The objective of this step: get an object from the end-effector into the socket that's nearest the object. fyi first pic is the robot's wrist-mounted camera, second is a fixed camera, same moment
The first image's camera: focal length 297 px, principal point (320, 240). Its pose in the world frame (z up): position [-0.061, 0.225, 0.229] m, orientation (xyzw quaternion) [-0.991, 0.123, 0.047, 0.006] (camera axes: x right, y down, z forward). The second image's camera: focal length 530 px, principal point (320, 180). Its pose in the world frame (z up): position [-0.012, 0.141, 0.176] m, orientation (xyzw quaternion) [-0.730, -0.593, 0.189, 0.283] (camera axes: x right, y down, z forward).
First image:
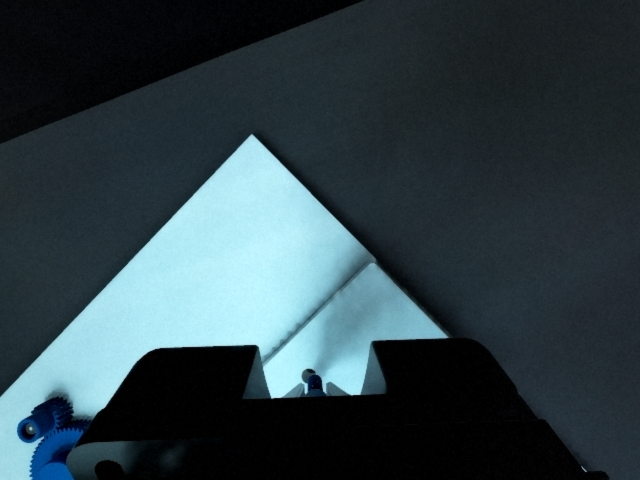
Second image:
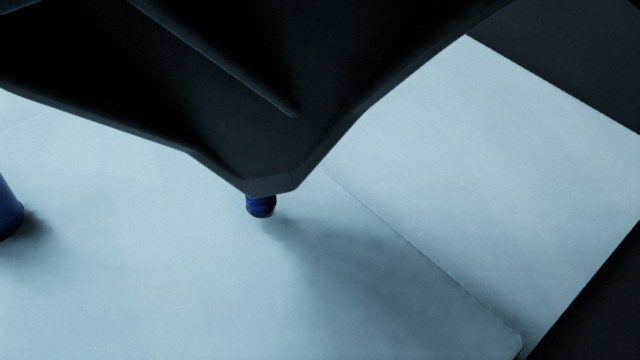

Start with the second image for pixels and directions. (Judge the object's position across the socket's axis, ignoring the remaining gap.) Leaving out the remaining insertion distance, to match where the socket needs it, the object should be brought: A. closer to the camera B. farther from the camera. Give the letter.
B
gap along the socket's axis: 7 mm
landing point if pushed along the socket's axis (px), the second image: (262, 216)
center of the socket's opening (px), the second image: (262, 205)
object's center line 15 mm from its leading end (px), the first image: (315, 395)
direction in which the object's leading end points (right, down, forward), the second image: [-0.05, 0.53, 0.85]
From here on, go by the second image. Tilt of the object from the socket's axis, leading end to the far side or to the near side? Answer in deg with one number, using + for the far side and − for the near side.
7
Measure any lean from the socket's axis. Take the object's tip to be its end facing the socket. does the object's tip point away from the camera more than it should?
yes
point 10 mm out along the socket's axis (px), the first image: (306, 384)
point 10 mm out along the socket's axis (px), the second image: (261, 182)
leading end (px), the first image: (314, 381)
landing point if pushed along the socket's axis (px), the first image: (315, 376)
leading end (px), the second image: (261, 202)
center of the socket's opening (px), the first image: (309, 376)
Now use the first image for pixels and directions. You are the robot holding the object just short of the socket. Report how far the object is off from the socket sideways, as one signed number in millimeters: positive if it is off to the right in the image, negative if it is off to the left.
+4 mm
